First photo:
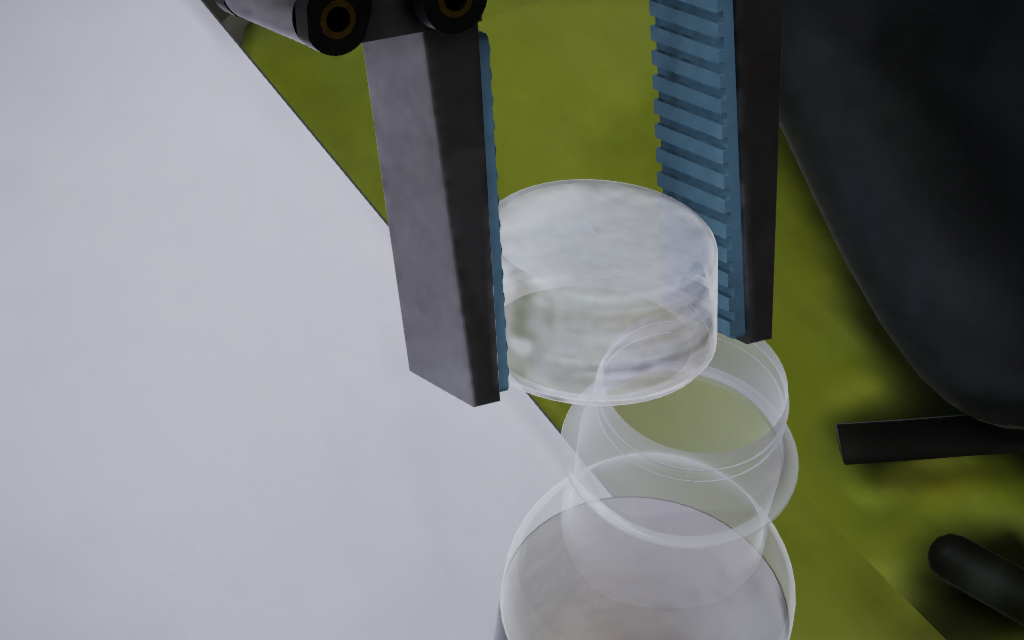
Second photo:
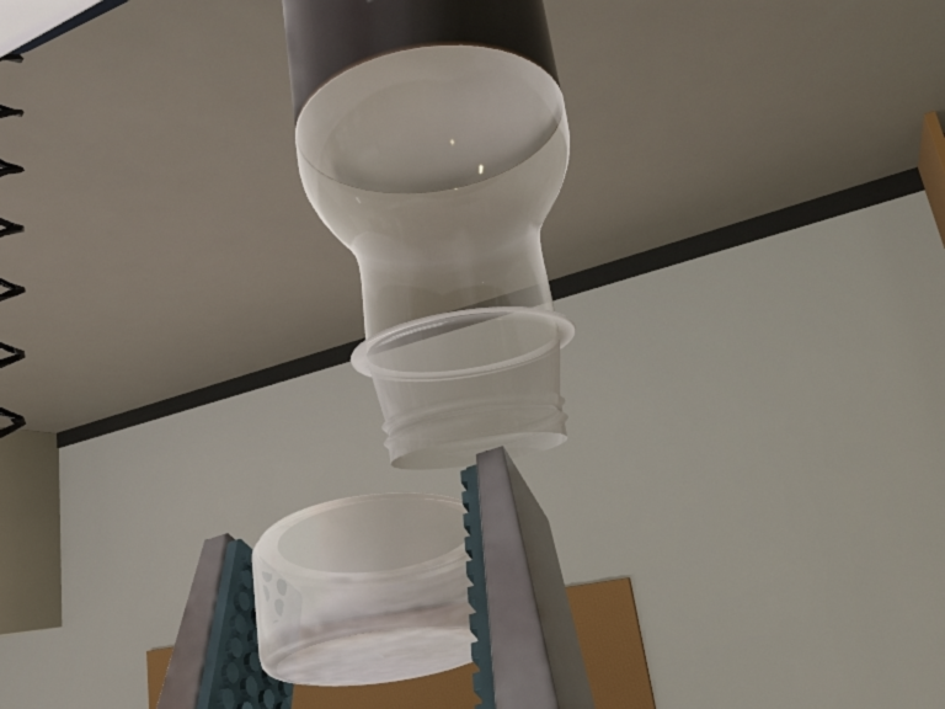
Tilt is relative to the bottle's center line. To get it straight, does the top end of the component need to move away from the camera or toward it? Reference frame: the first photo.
Toward
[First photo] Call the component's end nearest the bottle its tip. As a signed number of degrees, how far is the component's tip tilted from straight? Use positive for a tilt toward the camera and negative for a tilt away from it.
+16°
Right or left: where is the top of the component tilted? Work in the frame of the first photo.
left
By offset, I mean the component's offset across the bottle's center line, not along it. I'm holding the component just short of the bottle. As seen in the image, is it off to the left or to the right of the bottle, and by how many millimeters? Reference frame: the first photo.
To the left, 18.9 mm
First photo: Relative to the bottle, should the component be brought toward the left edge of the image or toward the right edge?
It should be brought toward the right edge.
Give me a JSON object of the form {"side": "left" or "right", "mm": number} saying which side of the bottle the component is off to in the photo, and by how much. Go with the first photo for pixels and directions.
{"side": "left", "mm": 18.9}
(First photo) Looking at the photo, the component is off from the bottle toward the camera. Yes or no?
Yes
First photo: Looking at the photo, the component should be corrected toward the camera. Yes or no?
No
